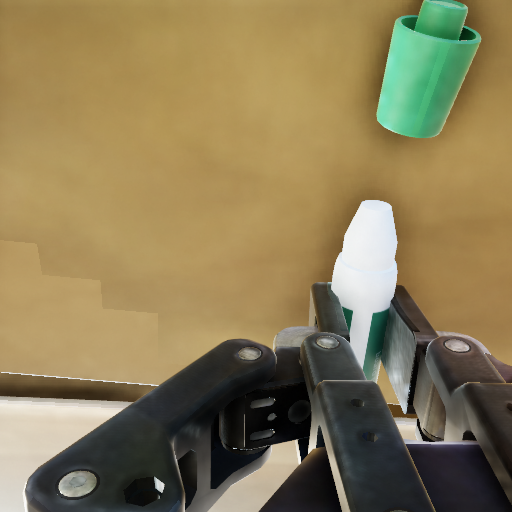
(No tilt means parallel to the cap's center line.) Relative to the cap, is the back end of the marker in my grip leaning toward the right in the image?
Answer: Yes
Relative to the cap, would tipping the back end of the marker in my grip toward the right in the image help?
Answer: No
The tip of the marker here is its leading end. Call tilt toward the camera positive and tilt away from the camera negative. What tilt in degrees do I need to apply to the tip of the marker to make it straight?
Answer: +9°
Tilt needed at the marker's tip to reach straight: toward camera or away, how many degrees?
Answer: Toward, 9°
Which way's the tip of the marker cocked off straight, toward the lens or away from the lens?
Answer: Away
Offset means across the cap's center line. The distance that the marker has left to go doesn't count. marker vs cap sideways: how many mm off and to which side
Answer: 2 mm, left
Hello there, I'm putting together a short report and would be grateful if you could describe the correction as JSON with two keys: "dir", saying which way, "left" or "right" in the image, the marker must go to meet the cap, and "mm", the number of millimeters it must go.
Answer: {"dir": "right", "mm": 2}
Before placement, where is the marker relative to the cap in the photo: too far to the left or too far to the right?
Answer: It's too far to the left.
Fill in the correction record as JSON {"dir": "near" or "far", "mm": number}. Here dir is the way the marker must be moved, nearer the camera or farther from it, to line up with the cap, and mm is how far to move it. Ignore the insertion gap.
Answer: {"dir": "far", "mm": 4}
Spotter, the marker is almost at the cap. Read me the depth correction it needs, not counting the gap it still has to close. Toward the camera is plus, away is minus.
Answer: -4 mm
